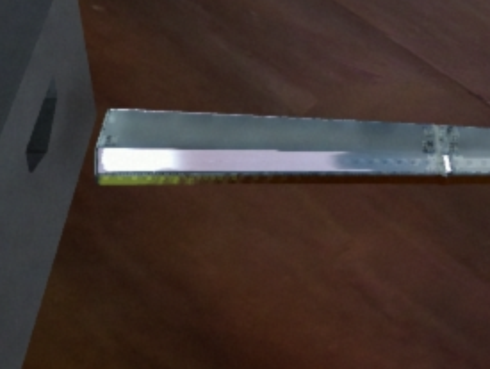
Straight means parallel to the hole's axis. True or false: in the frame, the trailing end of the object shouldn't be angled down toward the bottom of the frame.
True

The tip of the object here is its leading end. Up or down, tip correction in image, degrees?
Down 2.7°

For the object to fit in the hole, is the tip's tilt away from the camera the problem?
No

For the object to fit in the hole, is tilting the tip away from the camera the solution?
Yes

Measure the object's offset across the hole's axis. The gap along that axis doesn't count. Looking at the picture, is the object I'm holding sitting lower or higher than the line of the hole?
lower
